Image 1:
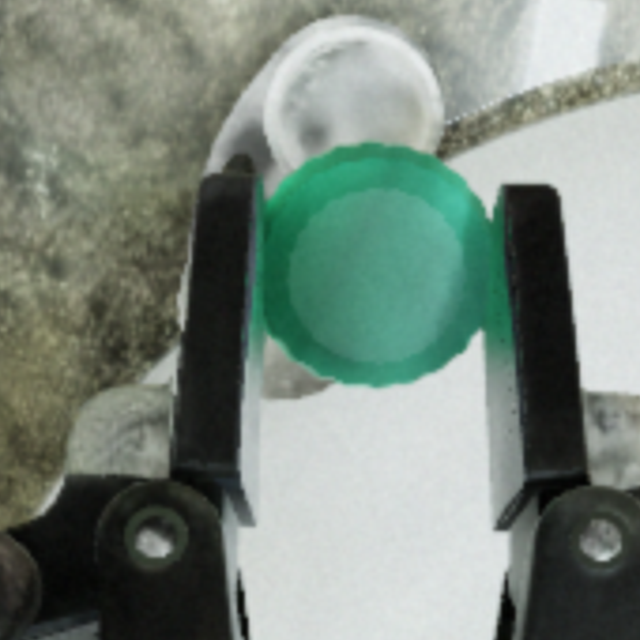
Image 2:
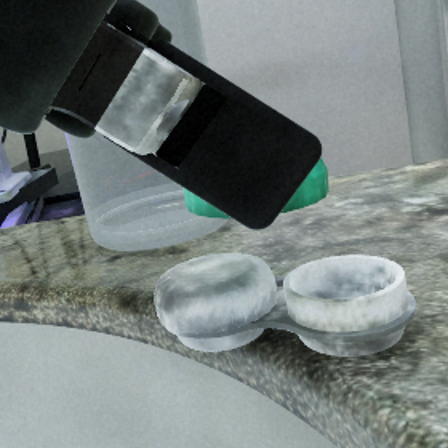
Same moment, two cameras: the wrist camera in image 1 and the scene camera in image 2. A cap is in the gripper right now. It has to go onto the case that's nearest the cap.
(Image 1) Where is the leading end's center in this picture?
[372, 260]
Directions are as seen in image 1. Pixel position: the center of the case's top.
[353, 116]
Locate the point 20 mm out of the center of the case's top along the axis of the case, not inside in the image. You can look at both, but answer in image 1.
[360, 133]
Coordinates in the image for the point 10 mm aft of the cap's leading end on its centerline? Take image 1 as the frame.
[377, 276]
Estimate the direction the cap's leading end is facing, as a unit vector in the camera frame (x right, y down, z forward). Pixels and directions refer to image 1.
[0.00, -0.14, 0.99]
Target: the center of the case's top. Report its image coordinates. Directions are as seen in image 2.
[341, 276]
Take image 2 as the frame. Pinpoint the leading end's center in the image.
[255, 198]
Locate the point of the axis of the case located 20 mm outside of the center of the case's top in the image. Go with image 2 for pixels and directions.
[329, 194]
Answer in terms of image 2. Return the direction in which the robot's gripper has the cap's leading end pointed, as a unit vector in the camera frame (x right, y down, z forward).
[0.16, 0.96, 0.23]
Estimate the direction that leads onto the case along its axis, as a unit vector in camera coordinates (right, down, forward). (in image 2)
[0.22, 0.95, 0.23]
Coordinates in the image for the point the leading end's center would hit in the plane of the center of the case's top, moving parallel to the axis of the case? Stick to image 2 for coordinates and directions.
[272, 290]
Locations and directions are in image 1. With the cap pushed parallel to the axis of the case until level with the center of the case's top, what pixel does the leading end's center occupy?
[363, 223]
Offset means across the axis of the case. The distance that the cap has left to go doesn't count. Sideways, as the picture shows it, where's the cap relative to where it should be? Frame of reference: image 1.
Too far right
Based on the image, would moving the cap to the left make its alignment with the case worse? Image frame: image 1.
No
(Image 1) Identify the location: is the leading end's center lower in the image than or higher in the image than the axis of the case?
Lower
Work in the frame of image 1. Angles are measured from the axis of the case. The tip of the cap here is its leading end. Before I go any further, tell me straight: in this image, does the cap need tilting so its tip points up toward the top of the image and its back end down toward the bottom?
Yes
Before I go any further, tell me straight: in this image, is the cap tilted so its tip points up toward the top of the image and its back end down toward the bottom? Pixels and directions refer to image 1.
No
